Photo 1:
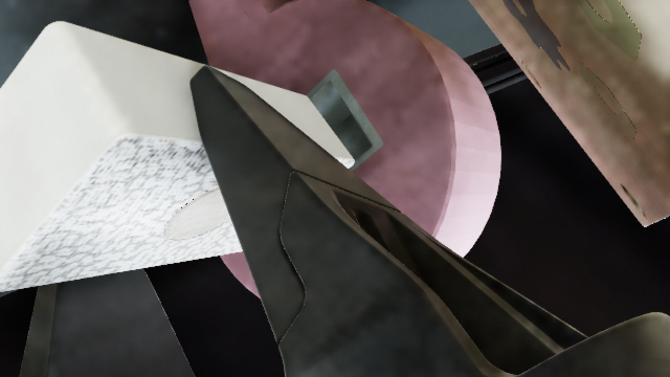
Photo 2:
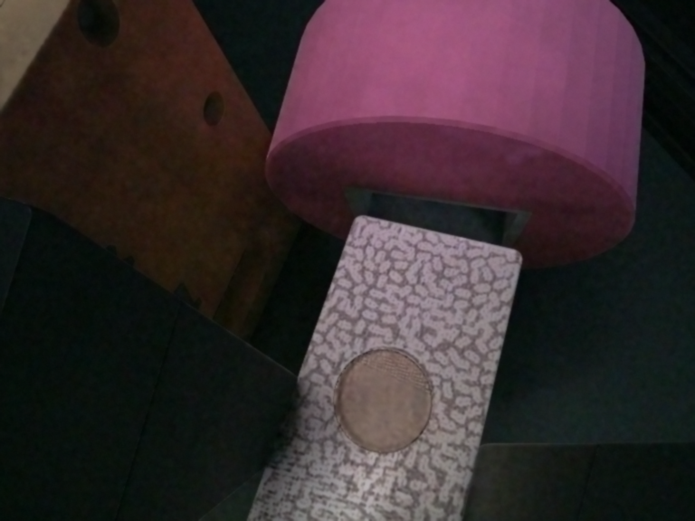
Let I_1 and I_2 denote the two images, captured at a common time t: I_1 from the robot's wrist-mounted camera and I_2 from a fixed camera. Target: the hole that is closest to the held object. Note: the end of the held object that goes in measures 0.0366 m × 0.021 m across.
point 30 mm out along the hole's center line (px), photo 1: (220, 149)
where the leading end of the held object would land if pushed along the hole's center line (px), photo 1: (304, 175)
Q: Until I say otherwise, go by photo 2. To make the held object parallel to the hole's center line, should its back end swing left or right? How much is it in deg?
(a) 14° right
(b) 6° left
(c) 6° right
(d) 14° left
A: c
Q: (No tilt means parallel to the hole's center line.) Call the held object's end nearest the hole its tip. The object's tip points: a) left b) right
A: b
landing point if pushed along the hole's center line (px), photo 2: (443, 213)
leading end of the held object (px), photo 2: (436, 248)
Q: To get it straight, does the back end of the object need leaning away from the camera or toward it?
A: Away from the camera
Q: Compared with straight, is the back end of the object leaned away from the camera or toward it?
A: Toward the camera
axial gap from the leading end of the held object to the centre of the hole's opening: 9.0 mm
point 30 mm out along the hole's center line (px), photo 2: (410, 337)
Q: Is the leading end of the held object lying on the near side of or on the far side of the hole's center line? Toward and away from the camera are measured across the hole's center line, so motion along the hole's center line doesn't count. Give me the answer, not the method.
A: near side
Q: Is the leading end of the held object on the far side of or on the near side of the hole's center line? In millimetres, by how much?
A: near side, 4.7 mm
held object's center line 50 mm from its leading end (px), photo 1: (127, 167)
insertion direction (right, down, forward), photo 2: [0.22, -0.95, 0.24]
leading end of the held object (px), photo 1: (282, 174)
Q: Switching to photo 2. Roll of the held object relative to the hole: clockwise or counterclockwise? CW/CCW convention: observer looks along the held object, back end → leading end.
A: counterclockwise
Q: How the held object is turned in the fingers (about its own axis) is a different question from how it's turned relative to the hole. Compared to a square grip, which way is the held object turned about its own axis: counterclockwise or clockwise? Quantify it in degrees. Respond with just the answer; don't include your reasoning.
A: counterclockwise, 1°
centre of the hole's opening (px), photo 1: (302, 156)
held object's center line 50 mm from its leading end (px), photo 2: (370, 470)
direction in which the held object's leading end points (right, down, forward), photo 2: [0.32, -0.90, 0.28]
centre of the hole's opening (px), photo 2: (431, 218)
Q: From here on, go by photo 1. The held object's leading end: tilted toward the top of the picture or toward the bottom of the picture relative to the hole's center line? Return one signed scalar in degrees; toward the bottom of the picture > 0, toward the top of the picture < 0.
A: 1
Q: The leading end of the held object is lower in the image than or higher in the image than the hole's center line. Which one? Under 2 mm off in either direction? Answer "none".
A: lower
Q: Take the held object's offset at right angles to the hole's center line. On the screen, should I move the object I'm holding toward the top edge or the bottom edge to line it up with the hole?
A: top
